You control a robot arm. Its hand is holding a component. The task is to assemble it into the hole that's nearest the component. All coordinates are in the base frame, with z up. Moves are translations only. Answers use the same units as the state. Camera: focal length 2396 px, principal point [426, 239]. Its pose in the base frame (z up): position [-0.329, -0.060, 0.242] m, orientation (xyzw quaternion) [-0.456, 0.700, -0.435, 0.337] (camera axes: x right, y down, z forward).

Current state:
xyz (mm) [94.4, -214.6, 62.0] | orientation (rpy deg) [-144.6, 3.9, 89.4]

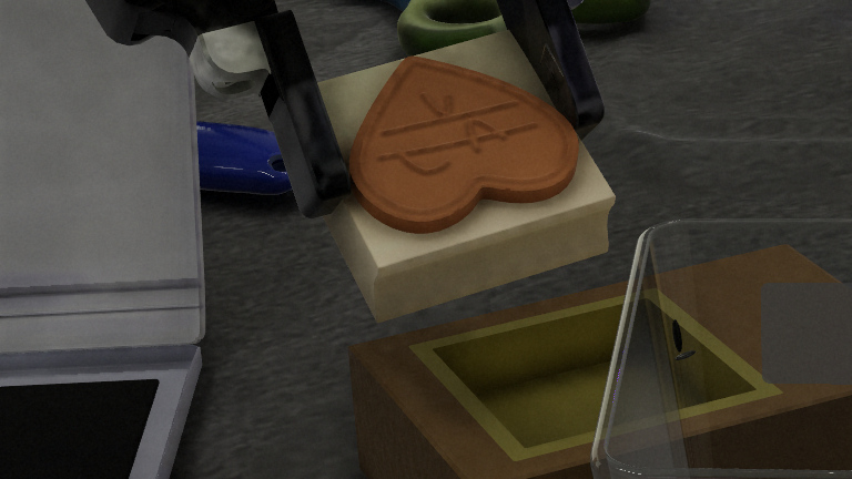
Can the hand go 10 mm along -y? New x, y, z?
[94.4, -224.6, 62.0]

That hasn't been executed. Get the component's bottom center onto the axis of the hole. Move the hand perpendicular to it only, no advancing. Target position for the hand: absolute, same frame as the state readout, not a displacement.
[78.0, -238.2, 62.0]
